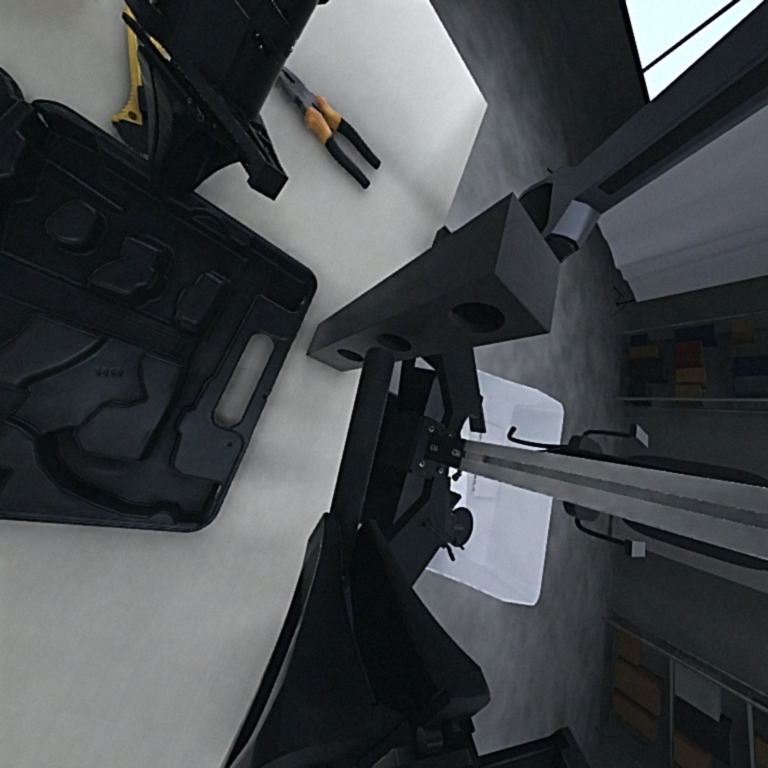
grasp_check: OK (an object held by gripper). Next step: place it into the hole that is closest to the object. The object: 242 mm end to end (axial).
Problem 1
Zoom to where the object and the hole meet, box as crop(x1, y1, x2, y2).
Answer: crop(290, 300, 460, 470)
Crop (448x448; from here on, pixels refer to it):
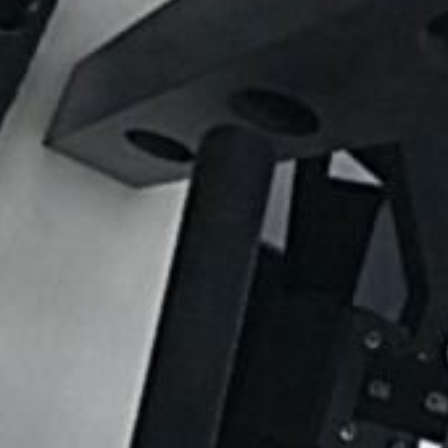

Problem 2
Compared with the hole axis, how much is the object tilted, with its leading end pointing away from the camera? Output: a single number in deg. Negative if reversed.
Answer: 14.4

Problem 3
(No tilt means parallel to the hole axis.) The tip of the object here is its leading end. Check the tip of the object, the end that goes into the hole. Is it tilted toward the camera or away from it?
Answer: Away from it

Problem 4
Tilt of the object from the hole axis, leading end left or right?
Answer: Left

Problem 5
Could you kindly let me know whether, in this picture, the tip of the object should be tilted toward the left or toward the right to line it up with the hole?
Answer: The tip should be tilted toward the right.

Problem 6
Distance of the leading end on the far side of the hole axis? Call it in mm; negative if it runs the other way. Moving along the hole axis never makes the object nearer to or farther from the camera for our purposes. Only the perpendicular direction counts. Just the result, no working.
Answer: -2

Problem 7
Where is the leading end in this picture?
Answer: x=239, y=145

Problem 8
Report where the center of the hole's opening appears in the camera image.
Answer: x=273, y=113

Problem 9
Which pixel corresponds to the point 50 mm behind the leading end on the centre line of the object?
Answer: x=201, y=312

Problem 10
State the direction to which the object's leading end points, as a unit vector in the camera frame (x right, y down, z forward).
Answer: [0.18, -0.86, 0.47]

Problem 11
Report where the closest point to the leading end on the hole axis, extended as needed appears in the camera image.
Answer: x=260, y=154

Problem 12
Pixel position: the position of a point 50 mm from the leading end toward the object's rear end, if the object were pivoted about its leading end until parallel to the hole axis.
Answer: x=182, y=317

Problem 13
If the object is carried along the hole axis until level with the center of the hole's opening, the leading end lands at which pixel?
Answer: x=253, y=103
